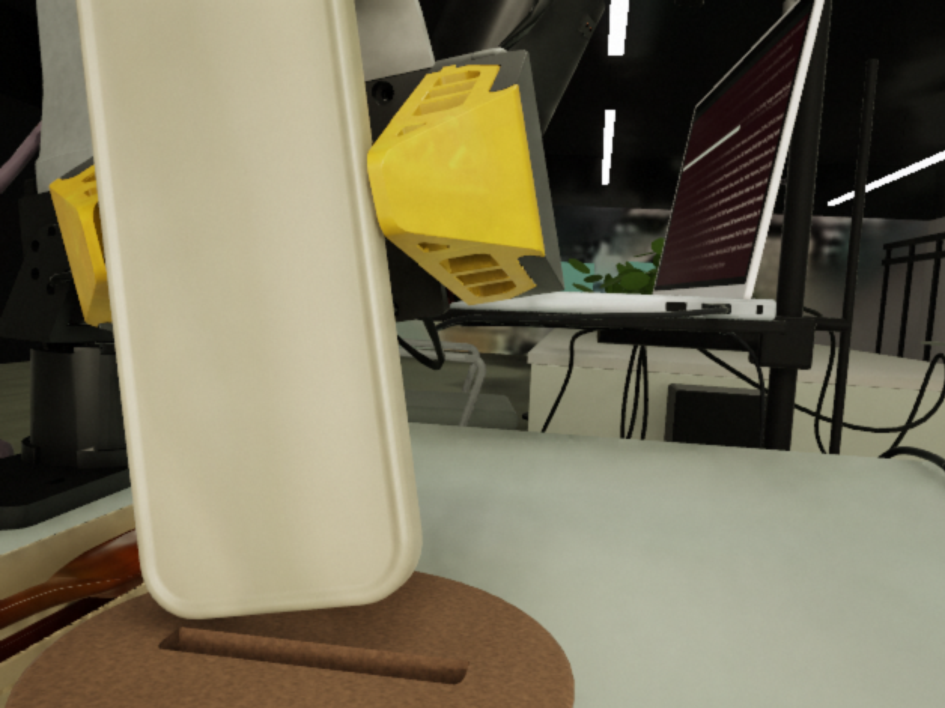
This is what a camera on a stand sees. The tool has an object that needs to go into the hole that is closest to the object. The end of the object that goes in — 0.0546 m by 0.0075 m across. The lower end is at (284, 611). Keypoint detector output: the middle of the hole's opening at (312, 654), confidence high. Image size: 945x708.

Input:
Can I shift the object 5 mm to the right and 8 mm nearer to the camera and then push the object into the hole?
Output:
Not yet. Swing the object's back end 9 degrees to the right and 9 degrees nearer to the camera, pivoting on its lower end. Twist it 3 degrees anticlockwise, as seen from its back end. Then make that move, and slide it straight in.
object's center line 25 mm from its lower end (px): (268, 478)
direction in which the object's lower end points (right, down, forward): [0.13, 0.99, -0.04]
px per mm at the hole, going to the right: 5.7
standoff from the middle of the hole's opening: 5 mm
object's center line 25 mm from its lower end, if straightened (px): (289, 480)
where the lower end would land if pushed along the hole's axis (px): (283, 635)
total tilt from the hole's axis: 13 degrees
